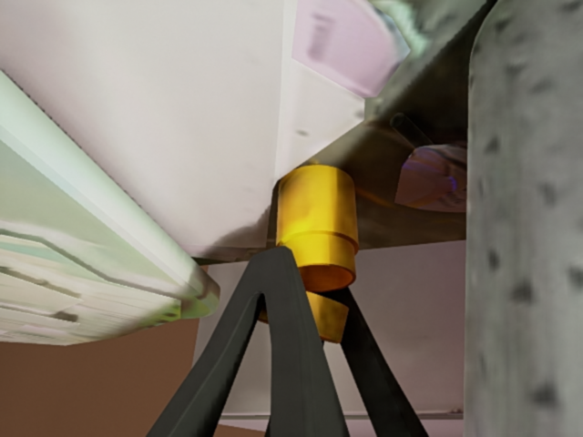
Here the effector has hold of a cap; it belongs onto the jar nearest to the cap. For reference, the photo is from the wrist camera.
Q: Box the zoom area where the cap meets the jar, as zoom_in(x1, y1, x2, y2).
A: zoom_in(180, 220, 380, 420)
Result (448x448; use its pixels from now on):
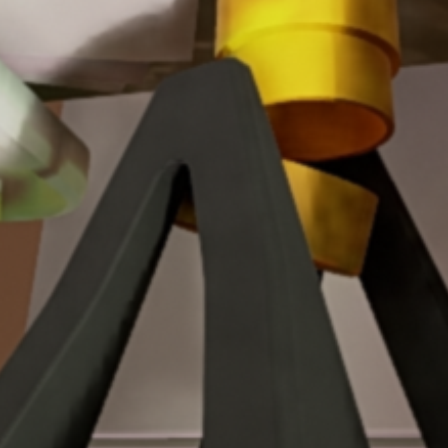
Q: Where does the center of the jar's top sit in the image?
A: [308, 131]
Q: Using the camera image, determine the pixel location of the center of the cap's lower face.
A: [281, 172]
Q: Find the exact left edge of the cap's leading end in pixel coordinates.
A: [187, 145]
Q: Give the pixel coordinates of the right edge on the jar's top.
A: [395, 131]
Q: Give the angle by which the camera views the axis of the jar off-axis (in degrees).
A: 68
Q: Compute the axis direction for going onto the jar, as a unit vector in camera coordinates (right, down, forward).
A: [0.02, -0.86, 0.51]
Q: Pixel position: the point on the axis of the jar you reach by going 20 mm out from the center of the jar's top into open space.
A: [309, 274]
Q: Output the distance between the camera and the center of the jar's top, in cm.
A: 12.9 cm
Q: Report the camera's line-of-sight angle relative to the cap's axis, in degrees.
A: 83
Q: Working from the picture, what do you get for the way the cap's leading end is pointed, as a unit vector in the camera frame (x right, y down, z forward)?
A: [0.27, -0.92, 0.29]
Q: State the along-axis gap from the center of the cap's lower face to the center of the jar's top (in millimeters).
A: 4.8
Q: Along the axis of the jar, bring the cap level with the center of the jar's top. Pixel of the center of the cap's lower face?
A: [281, 140]
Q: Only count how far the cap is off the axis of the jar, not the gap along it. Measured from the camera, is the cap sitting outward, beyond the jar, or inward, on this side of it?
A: Outward
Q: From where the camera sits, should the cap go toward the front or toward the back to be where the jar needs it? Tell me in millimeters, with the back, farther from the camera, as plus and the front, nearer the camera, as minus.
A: -3.8 mm
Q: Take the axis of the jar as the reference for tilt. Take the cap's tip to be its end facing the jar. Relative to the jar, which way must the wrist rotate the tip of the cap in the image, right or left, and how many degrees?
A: Left, 15 degrees
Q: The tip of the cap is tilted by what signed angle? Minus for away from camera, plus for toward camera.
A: +12°
